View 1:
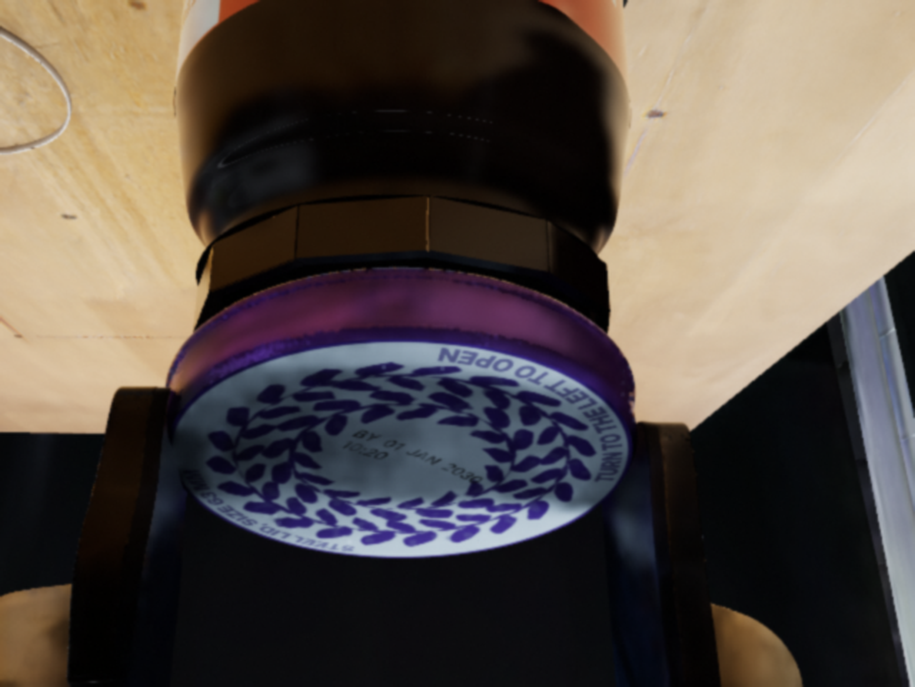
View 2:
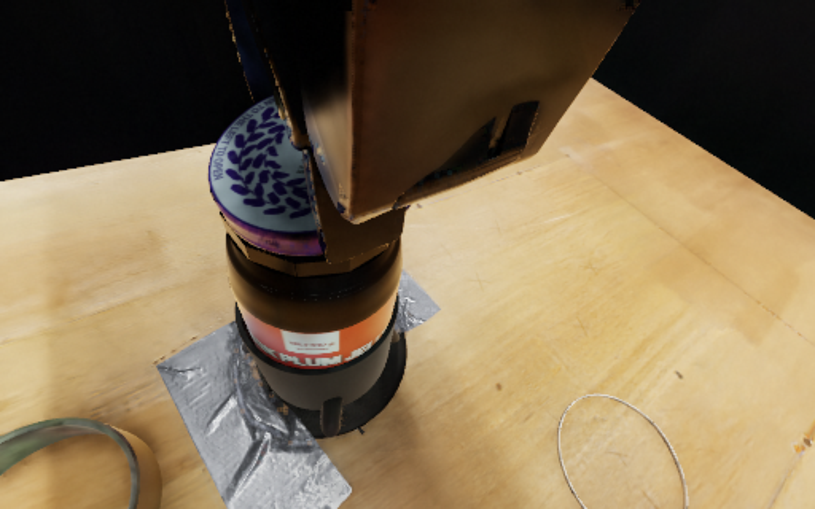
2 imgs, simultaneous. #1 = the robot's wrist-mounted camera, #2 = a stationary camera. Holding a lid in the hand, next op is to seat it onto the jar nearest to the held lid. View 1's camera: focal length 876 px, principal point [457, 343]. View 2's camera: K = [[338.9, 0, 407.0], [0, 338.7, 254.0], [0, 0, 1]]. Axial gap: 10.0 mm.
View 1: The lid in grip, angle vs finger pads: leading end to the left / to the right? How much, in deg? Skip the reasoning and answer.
0°
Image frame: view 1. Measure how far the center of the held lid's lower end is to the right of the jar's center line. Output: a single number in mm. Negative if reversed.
0
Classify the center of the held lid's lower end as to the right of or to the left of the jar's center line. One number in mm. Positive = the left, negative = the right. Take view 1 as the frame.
0
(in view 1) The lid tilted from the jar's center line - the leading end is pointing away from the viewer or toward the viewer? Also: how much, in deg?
away, 15°
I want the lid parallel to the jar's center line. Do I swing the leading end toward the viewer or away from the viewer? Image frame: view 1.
toward
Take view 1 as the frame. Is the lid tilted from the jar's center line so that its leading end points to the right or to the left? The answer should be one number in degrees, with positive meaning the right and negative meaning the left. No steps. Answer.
0
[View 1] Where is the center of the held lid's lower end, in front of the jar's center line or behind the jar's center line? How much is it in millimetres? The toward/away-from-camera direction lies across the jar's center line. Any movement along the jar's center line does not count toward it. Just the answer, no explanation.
behind, 3 mm
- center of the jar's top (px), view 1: [405, 342]
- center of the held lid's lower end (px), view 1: [403, 413]
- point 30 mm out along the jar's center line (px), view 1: [402, 551]
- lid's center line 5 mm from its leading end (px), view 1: [403, 444]
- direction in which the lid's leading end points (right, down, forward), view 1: [-0.03, -0.82, 0.58]
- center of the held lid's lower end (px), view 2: [323, 168]
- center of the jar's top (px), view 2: [315, 193]
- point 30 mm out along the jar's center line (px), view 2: [310, 111]
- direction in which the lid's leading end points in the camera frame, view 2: [0.06, 0.50, 0.86]
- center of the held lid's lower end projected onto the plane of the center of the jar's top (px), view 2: [324, 191]
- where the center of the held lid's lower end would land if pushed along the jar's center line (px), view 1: [404, 349]
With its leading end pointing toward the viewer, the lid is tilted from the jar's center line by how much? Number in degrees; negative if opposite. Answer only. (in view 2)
-5
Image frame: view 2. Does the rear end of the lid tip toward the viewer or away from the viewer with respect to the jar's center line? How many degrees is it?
toward, 5°
